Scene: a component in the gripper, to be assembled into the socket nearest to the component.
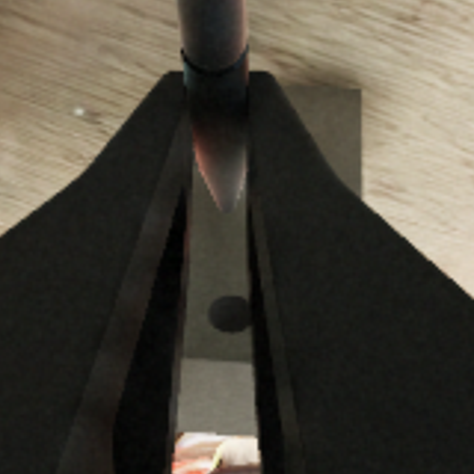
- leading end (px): (226, 204)
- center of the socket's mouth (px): (231, 314)
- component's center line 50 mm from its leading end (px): (215, 56)
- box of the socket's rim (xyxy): [207, 295, 254, 333]
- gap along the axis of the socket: 3.29 cm
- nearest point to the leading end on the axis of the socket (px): (227, 204)
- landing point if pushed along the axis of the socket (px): (230, 314)
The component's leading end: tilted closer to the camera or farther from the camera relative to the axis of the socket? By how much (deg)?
farther, 21°
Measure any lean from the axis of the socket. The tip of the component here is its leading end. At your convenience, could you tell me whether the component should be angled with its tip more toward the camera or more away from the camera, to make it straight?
Toward
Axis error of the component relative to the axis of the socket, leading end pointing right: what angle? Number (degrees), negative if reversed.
1
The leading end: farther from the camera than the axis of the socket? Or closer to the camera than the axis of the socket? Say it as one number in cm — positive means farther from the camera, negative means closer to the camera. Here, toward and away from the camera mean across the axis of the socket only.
-0.01
